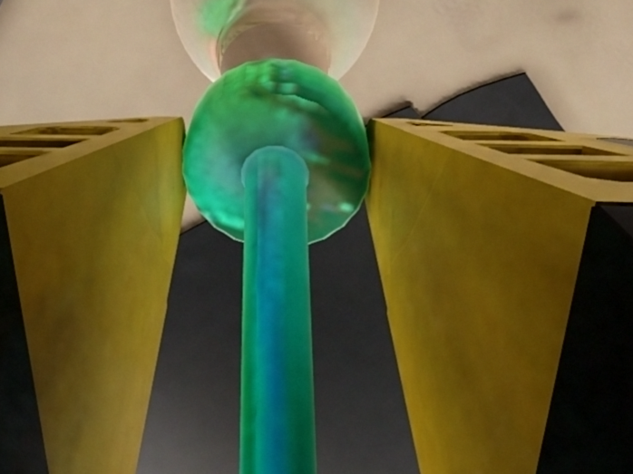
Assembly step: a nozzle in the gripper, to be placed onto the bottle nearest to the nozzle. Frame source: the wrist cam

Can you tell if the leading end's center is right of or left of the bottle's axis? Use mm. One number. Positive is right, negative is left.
0.3

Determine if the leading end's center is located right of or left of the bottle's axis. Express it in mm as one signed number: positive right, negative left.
0.3

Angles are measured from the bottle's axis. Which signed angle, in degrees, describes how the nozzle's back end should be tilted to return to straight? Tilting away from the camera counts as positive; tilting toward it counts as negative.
+8°

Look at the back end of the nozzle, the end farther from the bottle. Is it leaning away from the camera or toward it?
Toward it

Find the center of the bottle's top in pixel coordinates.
(273, 72)

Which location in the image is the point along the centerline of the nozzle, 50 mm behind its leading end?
(271, 374)

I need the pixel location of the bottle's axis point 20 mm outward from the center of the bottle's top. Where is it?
(274, 122)

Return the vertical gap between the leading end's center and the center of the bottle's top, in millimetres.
25.2 mm

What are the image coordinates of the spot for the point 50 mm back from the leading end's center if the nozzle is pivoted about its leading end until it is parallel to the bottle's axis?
(278, 420)

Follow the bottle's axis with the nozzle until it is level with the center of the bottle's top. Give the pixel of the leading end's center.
(275, 72)

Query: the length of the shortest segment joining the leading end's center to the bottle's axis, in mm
0.3 mm
